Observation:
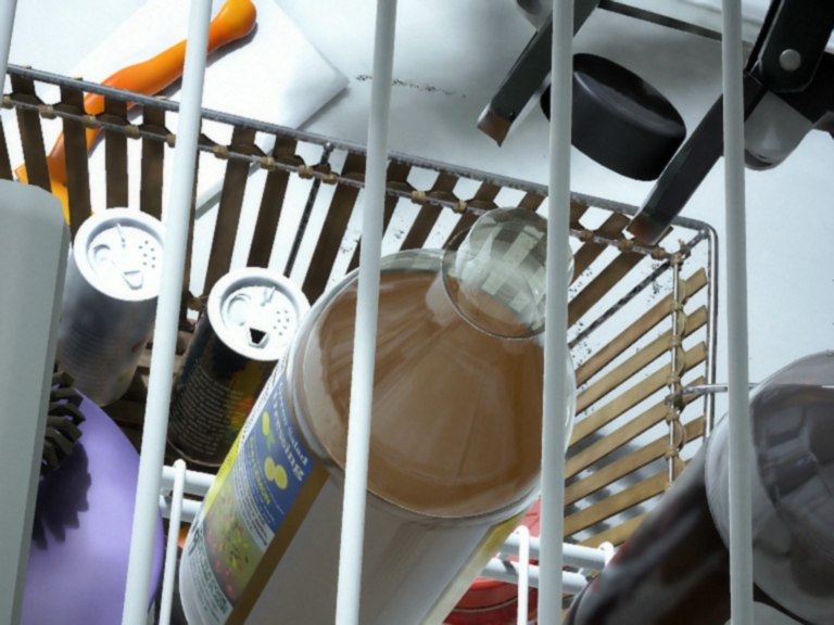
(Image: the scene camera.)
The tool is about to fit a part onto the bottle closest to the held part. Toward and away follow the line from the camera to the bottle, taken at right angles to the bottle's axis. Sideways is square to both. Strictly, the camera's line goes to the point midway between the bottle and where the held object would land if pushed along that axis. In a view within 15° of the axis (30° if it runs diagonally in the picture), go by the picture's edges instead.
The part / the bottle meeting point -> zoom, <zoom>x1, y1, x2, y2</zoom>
<zoom>380, 40, 750, 410</zoom>
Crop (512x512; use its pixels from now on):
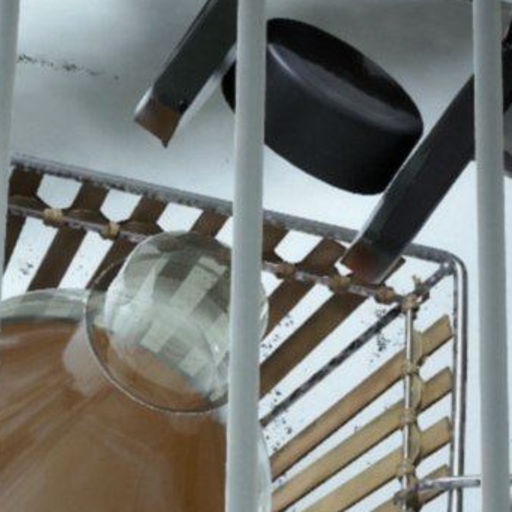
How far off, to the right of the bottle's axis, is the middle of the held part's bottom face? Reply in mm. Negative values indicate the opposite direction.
+0.5
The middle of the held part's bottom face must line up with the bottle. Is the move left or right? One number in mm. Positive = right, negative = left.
-0.5
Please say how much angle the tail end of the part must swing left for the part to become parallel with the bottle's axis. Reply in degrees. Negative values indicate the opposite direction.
+2
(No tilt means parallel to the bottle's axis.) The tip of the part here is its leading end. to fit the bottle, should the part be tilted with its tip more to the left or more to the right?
right
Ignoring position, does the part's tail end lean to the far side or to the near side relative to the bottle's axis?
far side
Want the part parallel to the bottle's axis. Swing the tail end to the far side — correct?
no
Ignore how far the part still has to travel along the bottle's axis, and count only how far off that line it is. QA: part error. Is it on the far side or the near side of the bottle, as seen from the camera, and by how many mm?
Far side, 13.3 mm
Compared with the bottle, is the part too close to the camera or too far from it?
Too far
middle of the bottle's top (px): (197, 293)
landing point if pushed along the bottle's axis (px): (236, 238)
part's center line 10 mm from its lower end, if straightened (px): (327, 98)
